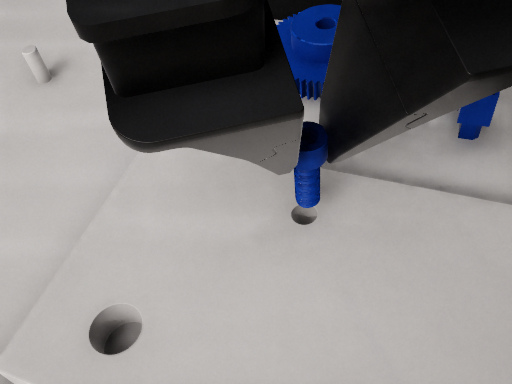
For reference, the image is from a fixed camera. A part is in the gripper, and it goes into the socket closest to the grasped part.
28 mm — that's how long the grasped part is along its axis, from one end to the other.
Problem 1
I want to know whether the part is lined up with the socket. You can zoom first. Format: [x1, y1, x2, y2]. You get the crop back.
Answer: [260, 90, 440, 270]
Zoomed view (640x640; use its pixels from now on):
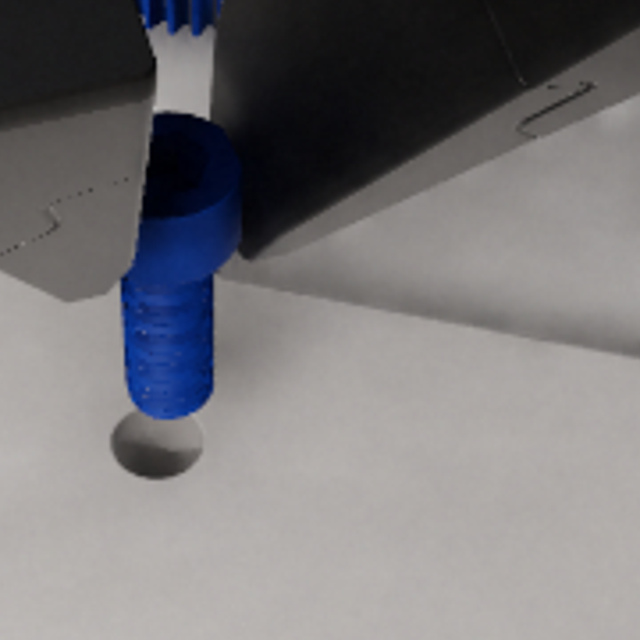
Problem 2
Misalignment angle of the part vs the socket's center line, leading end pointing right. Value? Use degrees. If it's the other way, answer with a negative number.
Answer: -1
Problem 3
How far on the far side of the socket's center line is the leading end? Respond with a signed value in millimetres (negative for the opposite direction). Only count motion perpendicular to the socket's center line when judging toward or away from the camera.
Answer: -4
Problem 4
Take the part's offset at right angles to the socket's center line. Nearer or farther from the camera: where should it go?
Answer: farther
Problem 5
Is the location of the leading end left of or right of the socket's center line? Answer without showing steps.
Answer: Right
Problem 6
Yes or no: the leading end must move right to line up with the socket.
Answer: No
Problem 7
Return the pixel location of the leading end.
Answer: [169, 384]
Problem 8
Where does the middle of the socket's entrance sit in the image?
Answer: [157, 440]
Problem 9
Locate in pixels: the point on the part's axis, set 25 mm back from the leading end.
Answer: [164, 191]
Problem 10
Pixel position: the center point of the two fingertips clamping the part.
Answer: [147, 243]
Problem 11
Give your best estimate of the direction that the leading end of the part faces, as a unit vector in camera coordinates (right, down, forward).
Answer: [0.09, 0.64, 0.77]
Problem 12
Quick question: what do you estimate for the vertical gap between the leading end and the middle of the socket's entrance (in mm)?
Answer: 14 mm
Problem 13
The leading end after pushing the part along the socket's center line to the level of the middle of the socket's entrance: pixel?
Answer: [174, 473]
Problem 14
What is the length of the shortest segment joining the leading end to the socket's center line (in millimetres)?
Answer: 4 mm
